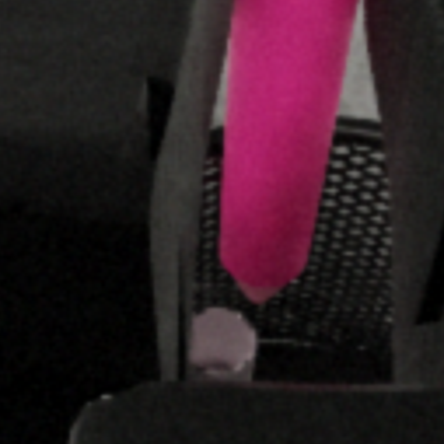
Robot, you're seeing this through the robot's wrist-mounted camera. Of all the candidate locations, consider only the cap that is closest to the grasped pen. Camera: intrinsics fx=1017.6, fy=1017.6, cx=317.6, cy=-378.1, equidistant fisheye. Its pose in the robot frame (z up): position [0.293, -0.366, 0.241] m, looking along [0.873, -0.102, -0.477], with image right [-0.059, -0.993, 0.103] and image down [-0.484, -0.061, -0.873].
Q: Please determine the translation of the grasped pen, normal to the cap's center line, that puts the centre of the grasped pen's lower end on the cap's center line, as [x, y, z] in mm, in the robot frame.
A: [-3.1, 7.3, 0.0]
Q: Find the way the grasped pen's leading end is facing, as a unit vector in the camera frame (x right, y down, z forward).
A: [-0.09, 0.87, 0.48]
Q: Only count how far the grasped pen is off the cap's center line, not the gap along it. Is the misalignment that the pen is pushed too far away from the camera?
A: Yes
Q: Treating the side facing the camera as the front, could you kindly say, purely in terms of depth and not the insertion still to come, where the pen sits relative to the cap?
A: Behind it
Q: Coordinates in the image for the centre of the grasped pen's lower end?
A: [257, 297]
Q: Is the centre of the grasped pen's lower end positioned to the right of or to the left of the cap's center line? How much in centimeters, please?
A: 0.69 cm right
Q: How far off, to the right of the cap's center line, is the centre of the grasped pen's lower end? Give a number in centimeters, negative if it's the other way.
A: 0.69
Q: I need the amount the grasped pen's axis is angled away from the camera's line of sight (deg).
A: 23.0
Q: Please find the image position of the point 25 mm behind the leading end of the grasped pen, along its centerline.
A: [264, 244]
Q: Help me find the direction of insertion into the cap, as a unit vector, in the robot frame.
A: [0.00, 0.00, -1.00]
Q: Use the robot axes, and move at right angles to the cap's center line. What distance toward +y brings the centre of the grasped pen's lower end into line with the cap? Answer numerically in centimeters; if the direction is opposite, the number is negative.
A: 0.73
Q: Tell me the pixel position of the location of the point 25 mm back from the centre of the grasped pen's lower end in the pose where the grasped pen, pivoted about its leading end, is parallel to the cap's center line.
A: [266, 244]
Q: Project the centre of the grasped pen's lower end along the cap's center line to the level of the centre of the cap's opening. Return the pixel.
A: [252, 328]
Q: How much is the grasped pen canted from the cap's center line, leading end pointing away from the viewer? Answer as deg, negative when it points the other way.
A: 0.4
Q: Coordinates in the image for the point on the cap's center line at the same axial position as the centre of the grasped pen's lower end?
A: [220, 310]
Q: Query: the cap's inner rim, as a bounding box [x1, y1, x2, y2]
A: [182, 311, 252, 371]
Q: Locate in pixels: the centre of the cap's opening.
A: [217, 340]
